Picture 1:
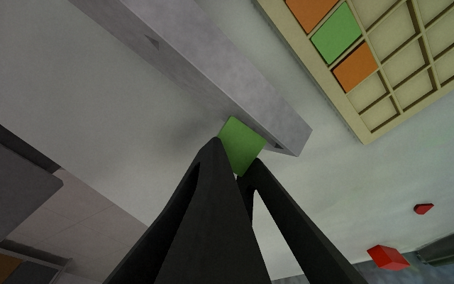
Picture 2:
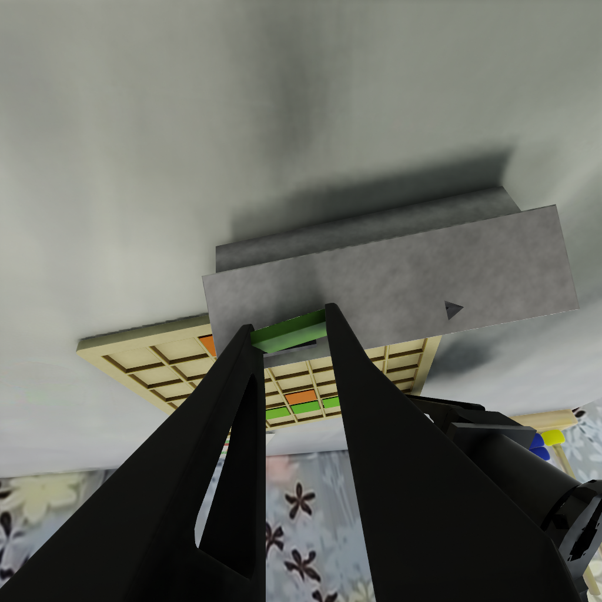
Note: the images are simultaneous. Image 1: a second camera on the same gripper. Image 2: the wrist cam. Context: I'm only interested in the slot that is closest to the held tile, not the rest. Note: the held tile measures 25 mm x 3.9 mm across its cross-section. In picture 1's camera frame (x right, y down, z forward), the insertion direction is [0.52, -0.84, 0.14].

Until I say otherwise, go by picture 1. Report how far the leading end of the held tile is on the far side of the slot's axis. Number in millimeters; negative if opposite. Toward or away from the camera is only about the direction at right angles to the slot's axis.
-4.8
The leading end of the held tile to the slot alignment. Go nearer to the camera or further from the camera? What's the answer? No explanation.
further
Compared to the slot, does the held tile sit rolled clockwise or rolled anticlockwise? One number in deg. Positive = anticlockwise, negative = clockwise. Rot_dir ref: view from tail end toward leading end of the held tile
7
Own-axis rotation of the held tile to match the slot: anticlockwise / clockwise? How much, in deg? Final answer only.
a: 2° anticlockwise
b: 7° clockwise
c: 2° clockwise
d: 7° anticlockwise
b
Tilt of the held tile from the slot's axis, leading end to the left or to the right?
right
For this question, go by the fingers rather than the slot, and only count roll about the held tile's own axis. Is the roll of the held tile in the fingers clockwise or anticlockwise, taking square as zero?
anticlockwise
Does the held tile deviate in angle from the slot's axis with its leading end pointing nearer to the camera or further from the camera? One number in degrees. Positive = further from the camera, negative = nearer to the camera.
-13
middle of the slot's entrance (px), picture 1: [263, 134]
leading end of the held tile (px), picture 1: [249, 127]
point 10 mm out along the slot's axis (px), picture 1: [254, 150]
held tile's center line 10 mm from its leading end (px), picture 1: [238, 143]
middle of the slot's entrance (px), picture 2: [275, 343]
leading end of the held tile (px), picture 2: [300, 338]
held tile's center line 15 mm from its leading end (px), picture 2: [293, 331]
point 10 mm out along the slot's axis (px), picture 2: [271, 345]
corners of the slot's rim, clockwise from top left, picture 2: [233, 339], [312, 324], [317, 347], [237, 362]
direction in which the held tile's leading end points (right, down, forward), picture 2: [0.14, 0.24, 0.96]
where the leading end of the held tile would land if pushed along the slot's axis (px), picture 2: [300, 338]
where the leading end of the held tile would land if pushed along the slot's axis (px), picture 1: [251, 125]
